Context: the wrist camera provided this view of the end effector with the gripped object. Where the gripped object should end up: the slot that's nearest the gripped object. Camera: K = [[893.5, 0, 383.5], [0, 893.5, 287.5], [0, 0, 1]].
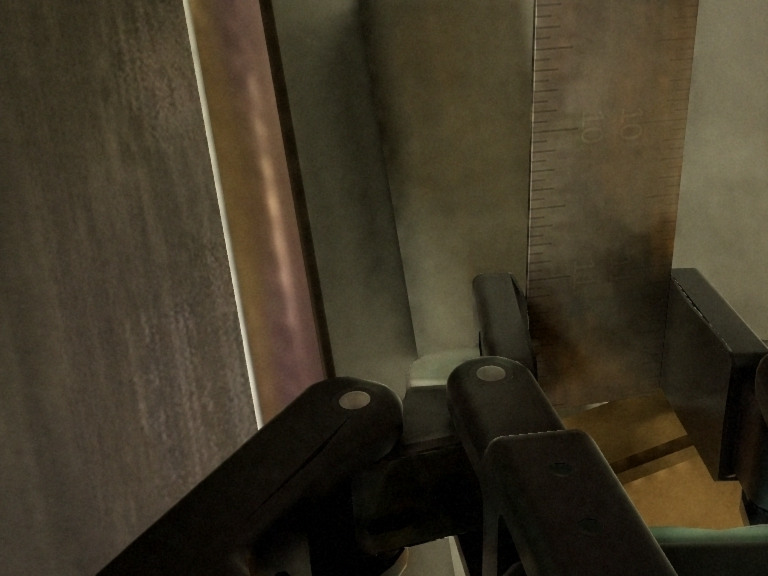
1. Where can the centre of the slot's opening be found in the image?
[646, 456]

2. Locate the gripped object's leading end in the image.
[591, 402]

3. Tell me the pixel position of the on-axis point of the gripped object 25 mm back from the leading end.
[599, 278]

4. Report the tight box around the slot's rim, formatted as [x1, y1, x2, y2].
[568, 423, 724, 489]

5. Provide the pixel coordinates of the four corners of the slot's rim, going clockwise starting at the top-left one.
[568, 479], [714, 423], [724, 433], [575, 489]

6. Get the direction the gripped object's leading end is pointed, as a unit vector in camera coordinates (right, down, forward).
[0.04, 0.91, 0.42]

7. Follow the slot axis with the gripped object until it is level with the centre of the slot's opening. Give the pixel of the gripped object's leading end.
[601, 442]

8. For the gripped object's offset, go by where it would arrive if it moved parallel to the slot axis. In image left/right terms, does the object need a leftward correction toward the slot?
No

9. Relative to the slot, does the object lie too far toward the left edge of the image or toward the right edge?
It lies too far toward the left edge.

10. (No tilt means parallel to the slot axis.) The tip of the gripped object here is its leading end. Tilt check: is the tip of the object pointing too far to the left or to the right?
left

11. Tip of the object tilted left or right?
Left

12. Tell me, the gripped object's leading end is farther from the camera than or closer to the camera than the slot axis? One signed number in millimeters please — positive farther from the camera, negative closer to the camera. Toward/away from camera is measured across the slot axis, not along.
7
